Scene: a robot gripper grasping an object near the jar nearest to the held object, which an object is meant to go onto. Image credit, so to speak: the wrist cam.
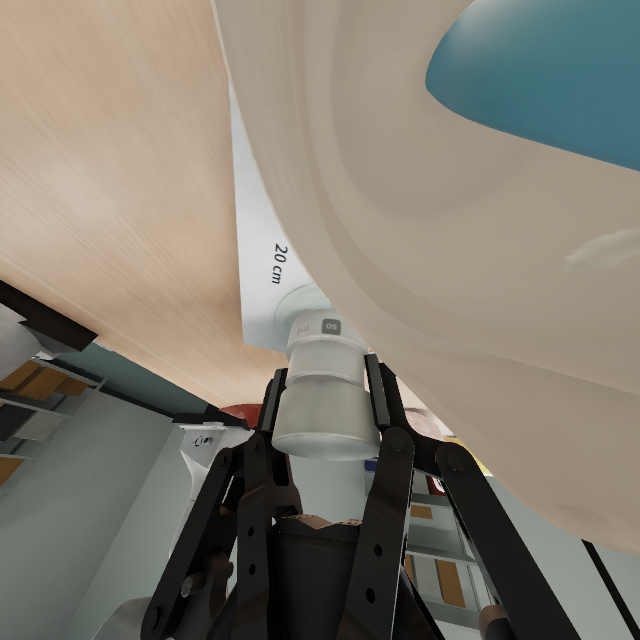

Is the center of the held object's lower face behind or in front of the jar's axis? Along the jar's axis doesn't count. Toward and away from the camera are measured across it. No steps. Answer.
behind
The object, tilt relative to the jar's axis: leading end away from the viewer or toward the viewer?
away
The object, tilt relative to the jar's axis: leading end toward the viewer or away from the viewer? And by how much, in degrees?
4° away
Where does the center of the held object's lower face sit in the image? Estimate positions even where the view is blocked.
[327, 402]
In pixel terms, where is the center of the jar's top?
[324, 390]
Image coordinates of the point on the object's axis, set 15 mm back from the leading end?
[326, 432]
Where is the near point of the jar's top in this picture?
[325, 372]
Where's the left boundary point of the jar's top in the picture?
[285, 386]
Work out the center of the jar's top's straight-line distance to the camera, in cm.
11.3 cm
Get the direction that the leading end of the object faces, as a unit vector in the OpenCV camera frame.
[0.06, -0.71, 0.71]
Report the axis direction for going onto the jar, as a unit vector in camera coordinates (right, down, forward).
[0.09, -0.75, 0.65]
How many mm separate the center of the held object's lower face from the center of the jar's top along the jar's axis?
4.1 mm
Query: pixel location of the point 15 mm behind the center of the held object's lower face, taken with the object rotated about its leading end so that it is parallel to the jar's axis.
[325, 432]
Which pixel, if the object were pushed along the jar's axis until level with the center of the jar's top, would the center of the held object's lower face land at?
[327, 395]
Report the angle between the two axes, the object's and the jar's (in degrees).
5
